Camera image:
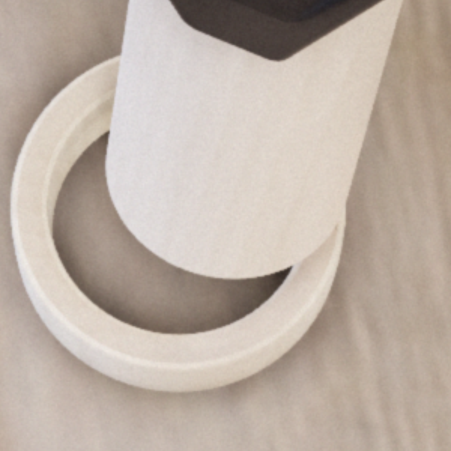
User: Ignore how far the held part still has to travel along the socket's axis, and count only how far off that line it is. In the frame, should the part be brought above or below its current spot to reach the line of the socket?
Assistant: Below

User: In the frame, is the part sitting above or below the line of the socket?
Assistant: Above

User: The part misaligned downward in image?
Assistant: No

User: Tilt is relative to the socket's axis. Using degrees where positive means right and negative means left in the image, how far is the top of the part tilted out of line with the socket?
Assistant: 5°

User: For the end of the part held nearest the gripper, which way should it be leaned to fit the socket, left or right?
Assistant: left

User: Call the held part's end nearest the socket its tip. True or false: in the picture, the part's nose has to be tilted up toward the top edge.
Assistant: True

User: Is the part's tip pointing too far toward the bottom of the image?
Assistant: Yes

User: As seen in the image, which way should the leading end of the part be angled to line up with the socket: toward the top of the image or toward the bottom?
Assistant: top

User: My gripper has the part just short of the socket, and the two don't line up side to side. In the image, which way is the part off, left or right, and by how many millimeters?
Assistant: Right, 6 mm
